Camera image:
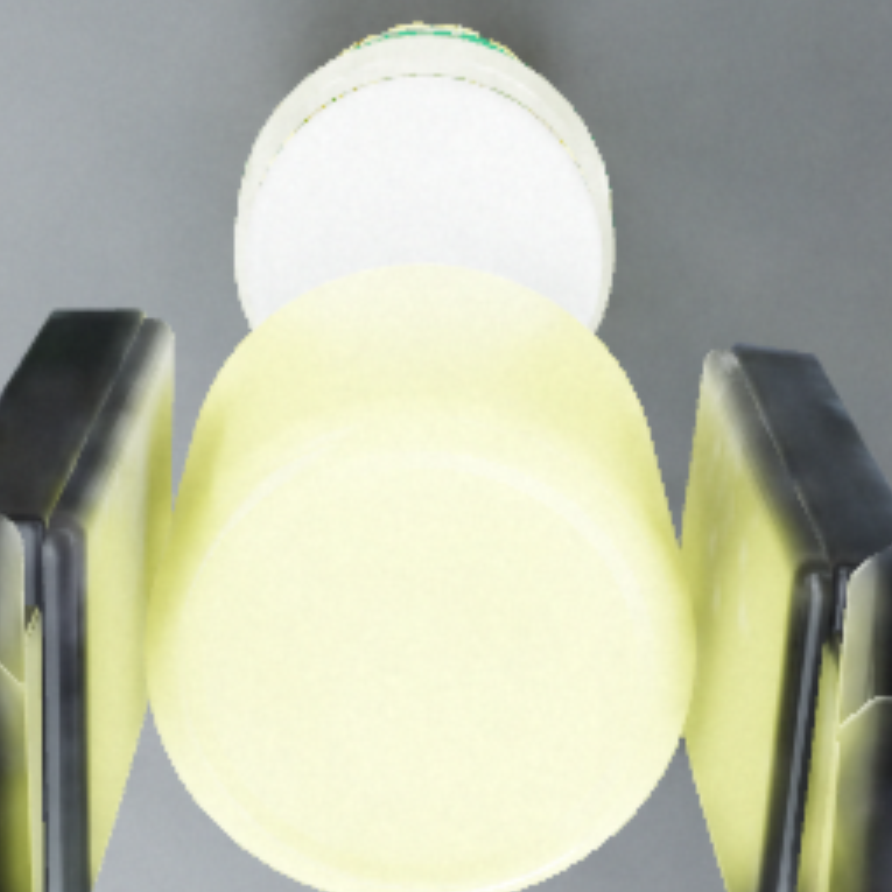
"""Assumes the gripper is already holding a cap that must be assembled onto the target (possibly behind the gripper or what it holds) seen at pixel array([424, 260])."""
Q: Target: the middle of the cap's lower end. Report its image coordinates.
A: (421, 488)
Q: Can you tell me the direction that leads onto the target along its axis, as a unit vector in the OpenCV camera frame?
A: [-0.01, -0.18, 0.98]
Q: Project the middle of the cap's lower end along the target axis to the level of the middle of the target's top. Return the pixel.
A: (422, 460)
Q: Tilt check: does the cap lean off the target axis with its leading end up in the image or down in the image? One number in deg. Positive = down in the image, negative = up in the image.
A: -8.4
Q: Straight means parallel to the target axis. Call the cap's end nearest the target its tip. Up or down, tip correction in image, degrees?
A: Down 8.4°
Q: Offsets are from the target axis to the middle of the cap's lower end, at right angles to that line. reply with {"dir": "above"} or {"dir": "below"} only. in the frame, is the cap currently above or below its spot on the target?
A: {"dir": "below"}
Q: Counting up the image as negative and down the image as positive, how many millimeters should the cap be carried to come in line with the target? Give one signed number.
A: -14.1 mm
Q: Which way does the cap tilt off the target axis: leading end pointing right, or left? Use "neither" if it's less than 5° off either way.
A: neither
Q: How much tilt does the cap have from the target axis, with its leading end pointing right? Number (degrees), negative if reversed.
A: -0.1
